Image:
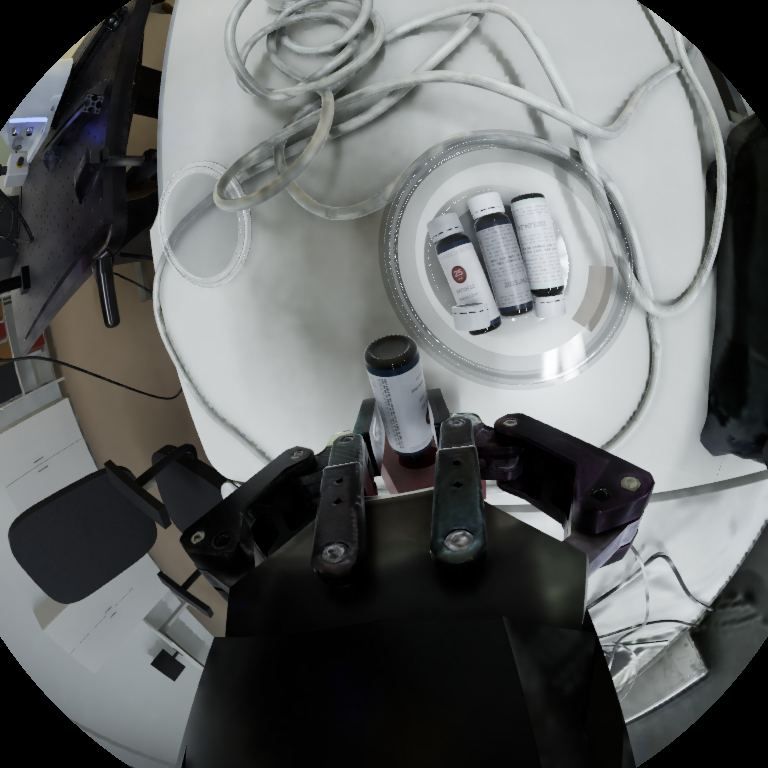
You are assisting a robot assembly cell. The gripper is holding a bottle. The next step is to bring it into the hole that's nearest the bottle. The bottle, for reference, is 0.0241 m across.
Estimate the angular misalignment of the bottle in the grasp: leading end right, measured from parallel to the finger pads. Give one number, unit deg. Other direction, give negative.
0
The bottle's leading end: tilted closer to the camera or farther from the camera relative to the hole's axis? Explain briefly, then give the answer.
If it were straight, the bottle would be seen about 59° from end-on
It's seen about 39° from end-on
Its back end leans 59 - 39 = 20° closer to the camera, so its leading end points farther from the camera
Answer: Farther
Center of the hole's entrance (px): (419, 456)
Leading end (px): (414, 451)
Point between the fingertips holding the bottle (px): (405, 411)
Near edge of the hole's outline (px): (421, 468)
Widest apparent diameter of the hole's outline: 43 px
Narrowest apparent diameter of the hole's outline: 23 px
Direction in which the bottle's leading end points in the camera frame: [0.21, 0.76, 0.61]
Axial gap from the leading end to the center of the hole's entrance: 4.7 mm
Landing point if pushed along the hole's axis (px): (415, 458)
